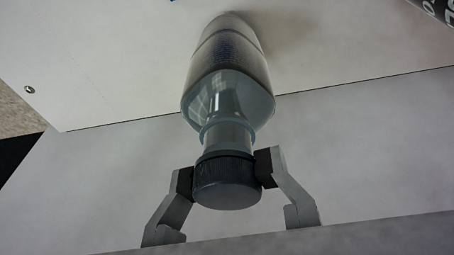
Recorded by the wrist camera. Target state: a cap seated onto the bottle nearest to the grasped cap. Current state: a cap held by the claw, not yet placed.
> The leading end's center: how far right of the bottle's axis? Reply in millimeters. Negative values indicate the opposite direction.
0
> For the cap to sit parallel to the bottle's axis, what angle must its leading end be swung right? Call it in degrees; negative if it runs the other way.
0.1
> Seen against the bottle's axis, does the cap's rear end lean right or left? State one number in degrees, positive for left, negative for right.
-0.1
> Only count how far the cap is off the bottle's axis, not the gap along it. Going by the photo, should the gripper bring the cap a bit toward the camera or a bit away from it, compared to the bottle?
A bit away from the camera, 5 mm.
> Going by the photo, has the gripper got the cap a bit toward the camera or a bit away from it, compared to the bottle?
A bit toward the camera, 5 mm.
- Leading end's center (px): (227, 167)
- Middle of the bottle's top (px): (227, 158)
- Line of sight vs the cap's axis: 60.1°
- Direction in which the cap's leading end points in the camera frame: [0.00, -0.77, 0.64]
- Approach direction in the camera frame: [0.00, -0.72, 0.70]
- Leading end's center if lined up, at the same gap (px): (227, 172)
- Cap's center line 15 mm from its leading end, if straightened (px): (227, 190)
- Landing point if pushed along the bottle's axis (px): (227, 153)
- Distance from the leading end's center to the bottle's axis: 5 mm
